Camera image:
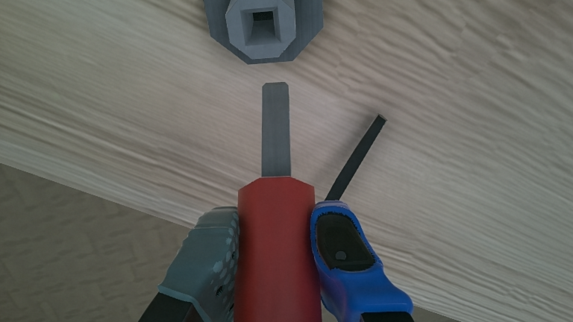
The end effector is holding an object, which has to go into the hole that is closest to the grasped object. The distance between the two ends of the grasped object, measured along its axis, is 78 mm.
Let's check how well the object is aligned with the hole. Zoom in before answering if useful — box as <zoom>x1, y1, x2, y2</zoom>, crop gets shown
<zoom>160, 0, 360, 200</zoom>
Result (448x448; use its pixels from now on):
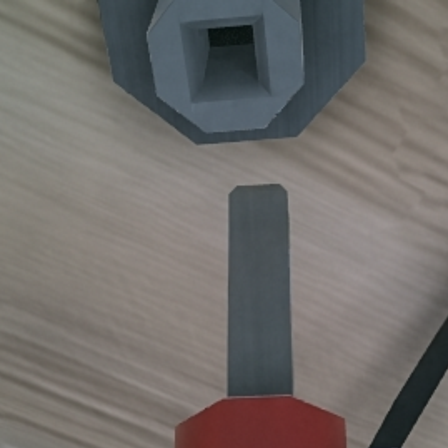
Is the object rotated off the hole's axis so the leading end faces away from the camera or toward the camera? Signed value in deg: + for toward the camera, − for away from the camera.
23
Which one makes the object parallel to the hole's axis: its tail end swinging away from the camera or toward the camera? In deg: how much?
toward, 23°
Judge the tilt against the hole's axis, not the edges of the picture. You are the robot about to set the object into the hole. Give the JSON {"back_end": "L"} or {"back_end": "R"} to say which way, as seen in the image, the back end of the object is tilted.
{"back_end": "R"}
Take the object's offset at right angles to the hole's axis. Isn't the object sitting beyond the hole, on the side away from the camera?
Yes
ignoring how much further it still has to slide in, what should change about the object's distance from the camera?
make it closer
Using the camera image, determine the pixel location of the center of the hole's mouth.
(226,60)
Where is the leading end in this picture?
(259,197)
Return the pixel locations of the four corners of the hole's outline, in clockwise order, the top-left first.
(183,25), (260,18), (267,93), (194,99)
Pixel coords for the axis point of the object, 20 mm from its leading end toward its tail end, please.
(261,326)
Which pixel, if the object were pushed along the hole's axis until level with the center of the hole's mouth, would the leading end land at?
(265,92)
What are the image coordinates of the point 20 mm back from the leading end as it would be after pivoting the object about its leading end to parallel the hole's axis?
(254,278)
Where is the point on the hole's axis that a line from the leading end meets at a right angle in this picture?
(211,161)
